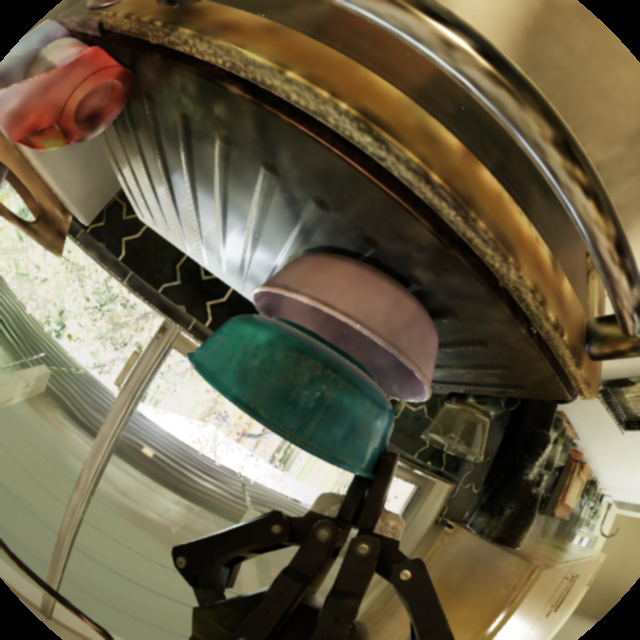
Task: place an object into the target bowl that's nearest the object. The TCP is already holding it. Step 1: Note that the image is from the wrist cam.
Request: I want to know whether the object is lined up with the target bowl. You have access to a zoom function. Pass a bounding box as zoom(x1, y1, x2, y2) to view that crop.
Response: zoom(140, 200, 480, 540)
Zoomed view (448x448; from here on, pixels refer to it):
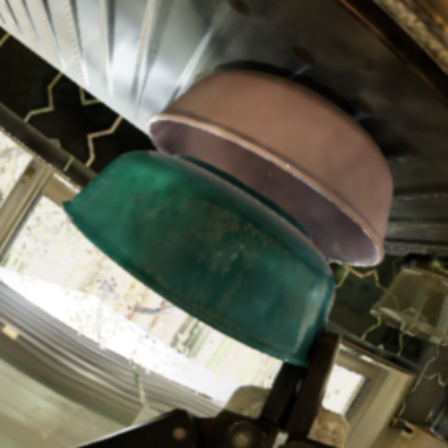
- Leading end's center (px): (241, 201)
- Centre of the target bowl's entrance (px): (257, 200)
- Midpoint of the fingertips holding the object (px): (319, 334)
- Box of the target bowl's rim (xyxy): [149, 120, 376, 262]
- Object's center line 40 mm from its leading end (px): (188, 284)
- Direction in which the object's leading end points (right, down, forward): [0.53, -0.81, 0.27]
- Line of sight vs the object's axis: 80°
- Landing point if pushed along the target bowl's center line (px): (248, 190)
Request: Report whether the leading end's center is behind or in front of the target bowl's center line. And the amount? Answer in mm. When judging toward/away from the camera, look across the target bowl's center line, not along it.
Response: Can't tell exactly from this view: somewhere between 17 mm in front and 5 mm in front. A closer look or another angle would help.
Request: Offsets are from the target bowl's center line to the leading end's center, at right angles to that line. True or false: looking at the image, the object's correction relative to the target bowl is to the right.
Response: True
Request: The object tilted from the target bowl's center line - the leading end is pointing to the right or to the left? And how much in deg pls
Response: Right, 1°
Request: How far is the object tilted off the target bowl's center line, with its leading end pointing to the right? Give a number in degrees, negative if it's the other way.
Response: +1
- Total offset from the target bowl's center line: 10 mm
